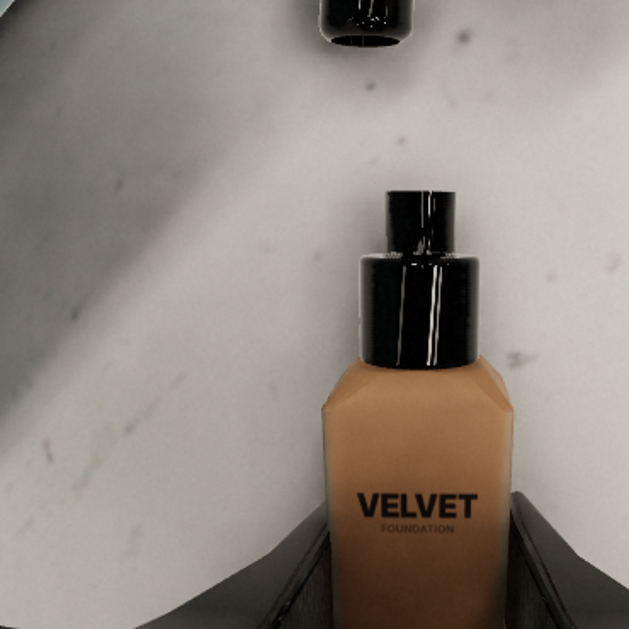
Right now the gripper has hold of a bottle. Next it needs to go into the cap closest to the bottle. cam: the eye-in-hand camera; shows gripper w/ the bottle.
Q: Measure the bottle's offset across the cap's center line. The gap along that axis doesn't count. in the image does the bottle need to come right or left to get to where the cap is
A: left

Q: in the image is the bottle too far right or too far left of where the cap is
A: too far right

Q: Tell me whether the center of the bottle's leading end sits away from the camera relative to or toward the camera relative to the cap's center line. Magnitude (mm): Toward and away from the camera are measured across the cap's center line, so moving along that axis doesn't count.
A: toward, 2 mm

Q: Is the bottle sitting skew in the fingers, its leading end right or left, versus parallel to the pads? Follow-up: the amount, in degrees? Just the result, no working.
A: left, 1 degree

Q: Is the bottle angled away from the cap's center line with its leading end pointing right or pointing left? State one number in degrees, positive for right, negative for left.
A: -1
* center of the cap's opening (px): (365, 41)
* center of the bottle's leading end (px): (420, 191)
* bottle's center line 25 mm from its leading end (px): (420, 348)
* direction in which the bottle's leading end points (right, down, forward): [0.00, -0.98, -0.19]
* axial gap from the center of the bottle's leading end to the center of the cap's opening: 24 mm
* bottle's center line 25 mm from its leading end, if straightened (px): (416, 347)
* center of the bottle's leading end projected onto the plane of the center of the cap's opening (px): (424, 39)
